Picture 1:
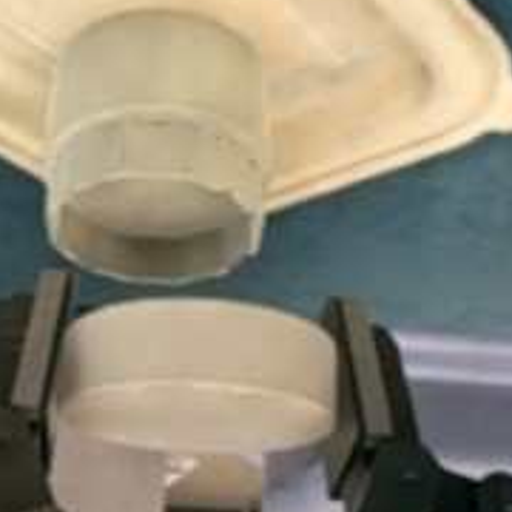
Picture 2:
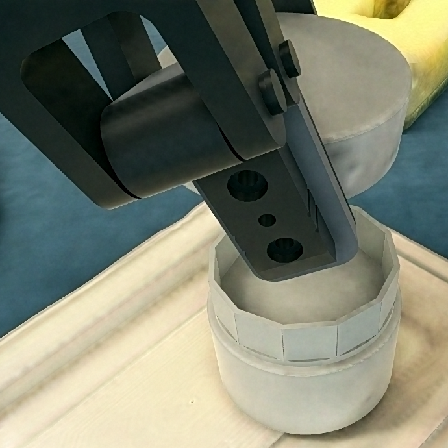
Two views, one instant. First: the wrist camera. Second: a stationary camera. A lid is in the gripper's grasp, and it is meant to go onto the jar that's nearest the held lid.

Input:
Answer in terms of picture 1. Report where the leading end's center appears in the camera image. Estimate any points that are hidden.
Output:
[200, 346]

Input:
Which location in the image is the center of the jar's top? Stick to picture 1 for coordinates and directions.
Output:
[153, 234]

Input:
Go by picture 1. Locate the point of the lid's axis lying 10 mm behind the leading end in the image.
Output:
[197, 395]

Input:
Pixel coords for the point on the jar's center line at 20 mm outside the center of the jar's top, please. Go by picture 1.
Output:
[149, 317]

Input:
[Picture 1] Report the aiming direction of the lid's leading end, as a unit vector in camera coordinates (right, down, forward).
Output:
[0.07, -0.95, 0.30]

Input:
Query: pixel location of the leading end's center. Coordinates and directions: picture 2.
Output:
[276, 136]

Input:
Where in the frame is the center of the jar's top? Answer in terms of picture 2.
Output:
[301, 255]

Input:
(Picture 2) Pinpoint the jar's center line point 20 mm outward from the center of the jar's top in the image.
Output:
[299, 190]

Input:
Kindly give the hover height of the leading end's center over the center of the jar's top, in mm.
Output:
27.7

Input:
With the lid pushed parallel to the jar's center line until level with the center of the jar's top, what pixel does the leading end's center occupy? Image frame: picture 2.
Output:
[282, 229]

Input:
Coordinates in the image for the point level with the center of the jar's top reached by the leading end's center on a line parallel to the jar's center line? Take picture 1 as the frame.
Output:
[203, 226]

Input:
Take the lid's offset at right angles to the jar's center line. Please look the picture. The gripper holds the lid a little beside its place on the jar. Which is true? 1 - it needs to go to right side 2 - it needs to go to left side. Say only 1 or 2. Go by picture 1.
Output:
2

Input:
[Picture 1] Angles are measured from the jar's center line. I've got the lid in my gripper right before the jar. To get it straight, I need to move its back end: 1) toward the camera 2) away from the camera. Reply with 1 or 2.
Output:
1

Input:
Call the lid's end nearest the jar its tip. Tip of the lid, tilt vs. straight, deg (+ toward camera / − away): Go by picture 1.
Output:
5°

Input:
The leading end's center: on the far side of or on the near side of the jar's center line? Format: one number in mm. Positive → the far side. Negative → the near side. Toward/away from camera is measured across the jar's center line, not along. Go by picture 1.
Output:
-3.9

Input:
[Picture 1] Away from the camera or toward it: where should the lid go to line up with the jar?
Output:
Away from it
